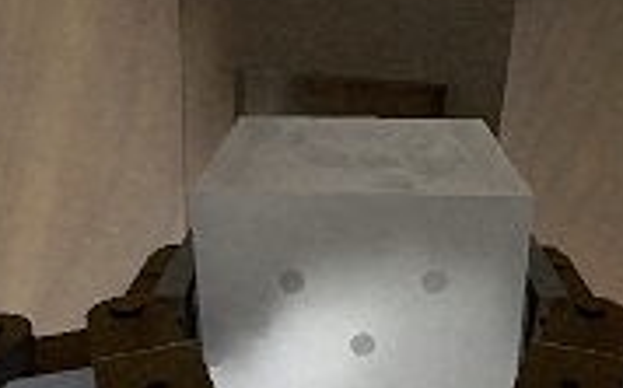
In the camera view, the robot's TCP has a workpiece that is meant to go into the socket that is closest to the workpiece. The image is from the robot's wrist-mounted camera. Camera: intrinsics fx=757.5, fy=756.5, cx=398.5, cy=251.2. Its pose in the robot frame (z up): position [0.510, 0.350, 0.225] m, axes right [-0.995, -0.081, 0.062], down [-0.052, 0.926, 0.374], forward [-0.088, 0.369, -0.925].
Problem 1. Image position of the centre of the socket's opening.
(342, 184)
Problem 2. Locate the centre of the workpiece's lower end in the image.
(361, 231)
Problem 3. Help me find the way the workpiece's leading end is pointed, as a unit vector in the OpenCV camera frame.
[-0.05, -0.39, 0.92]
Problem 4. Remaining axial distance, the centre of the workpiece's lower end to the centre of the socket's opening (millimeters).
Can't tell exactly at this size: probably 5 to 26 mm. A closer look would settle it.
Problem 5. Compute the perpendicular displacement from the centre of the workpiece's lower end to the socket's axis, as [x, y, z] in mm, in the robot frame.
[4.8, -4.3, 0.0]
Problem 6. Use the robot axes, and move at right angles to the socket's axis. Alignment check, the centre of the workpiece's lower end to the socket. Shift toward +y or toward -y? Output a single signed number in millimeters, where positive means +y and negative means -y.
-4
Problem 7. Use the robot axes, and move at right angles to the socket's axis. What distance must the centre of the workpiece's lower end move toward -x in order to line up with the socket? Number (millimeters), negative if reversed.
-5
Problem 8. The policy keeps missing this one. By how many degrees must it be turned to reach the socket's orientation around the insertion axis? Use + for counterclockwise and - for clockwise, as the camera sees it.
-3°
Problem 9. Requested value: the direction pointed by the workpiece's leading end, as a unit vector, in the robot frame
[-0.01, -0.01, -1.00]
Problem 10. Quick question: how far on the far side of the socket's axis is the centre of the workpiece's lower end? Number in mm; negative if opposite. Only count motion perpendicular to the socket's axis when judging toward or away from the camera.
5
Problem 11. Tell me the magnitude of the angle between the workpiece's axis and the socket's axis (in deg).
1°
